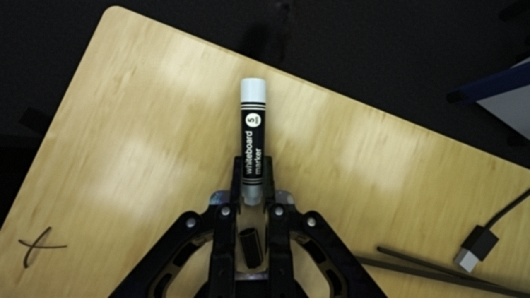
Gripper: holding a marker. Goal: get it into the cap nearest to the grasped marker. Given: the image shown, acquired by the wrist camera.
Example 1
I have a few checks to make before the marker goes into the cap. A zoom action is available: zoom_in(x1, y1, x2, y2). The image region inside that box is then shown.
zoom_in(170, 140, 290, 260)
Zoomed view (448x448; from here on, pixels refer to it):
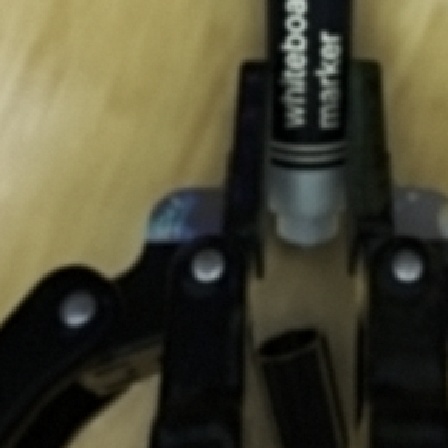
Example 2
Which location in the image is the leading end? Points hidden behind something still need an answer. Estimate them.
(307, 248)
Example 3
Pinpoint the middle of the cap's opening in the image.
(288, 342)
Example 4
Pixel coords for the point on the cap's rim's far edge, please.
(286, 332)
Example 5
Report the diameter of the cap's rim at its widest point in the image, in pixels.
63 px
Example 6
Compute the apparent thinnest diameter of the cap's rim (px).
22 px
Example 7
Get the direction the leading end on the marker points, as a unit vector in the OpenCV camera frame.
[-0.02, 0.99, 0.15]
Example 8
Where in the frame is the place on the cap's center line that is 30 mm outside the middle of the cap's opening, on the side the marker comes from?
(255, 207)
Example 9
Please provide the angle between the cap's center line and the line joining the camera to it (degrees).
70 degrees
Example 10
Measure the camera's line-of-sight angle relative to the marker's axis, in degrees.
64 degrees
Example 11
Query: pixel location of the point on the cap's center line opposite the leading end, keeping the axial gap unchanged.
(268, 259)
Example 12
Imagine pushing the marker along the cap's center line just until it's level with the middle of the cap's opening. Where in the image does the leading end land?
(327, 331)
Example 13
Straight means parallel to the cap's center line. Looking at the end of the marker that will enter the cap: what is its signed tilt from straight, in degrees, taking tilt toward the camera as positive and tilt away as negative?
-13°
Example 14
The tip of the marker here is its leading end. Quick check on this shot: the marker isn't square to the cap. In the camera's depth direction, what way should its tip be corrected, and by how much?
Toward the camera, 13°
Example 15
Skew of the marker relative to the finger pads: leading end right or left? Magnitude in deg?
Right, 1 degree
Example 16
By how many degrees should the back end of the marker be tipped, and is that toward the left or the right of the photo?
13°, toward the left.
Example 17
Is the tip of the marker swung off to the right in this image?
No.
